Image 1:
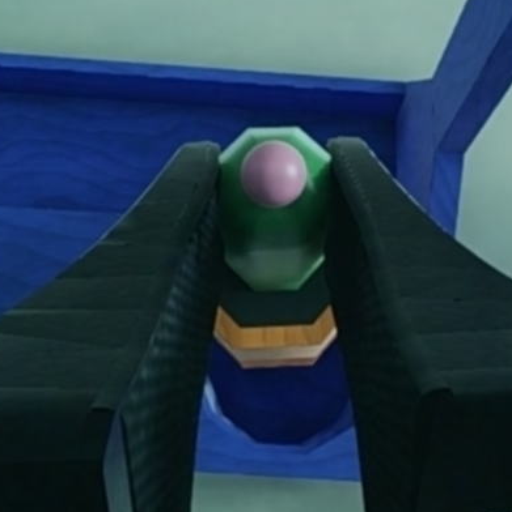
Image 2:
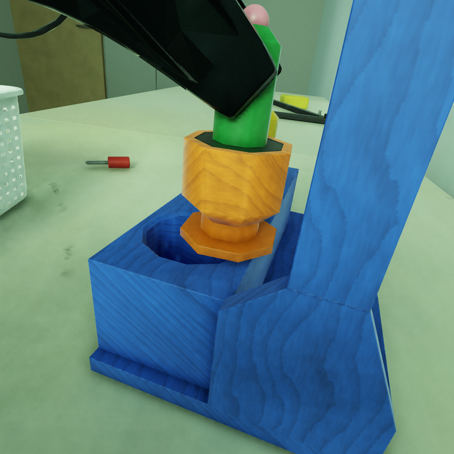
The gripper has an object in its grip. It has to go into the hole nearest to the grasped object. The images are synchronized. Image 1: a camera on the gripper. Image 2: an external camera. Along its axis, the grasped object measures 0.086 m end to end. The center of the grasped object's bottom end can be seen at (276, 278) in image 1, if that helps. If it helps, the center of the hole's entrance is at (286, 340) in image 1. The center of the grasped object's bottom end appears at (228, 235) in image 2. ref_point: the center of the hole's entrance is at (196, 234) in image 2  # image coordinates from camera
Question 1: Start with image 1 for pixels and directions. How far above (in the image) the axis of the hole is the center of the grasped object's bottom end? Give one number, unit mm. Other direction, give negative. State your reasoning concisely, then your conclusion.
Lower end at (276, 278), hole at (286, 340)
Gap along the axis ≈ 1.2 mm
Pushed straight in, it lands at (276, 279)
Its miss has a component of 60.2 px toward the top of the picture
Scale that way ≈ 4.27 px/mm
Offset = 60.2 / 4.27 = 14.1 mm
=> +14.1
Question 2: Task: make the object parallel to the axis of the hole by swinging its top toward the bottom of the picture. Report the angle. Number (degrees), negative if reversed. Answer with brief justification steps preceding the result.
Lower end at (276, 278)
50 mm back along its center line: (275, 227)
If it were straight, that would be at (277, 227)
The difference has a component of 0.0 px toward the bottom of the picture
At about 5.27 px/mm, that's 0.0 / 5.27 = 0.0 mm
Its top leans asin(0.0 / 50) = 0° that way
=> 0
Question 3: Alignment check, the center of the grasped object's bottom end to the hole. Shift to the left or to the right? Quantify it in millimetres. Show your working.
Lower end at (276, 278), hole at (286, 340)
Gap along the axis ≈ 1.2 mm
Pushed straight in, it lands at (276, 279)
Its miss has a component of 12.0 px to the left
Scale that way ≈ 3.99 px/mm
Offset = 12.0 / 3.99 = 3.0 mm
=> right, 3.0 mm
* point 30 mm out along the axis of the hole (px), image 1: (289, 322)
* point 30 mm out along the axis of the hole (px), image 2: (200, 169)
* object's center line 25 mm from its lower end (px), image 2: (235, 182)
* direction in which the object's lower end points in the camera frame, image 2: [-0.10, 0.89, 0.45]
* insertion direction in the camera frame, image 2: [-0.10, 0.88, 0.46]
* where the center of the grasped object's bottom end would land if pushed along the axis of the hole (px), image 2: (228, 238)
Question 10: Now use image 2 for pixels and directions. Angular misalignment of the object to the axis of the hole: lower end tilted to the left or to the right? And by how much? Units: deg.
0°
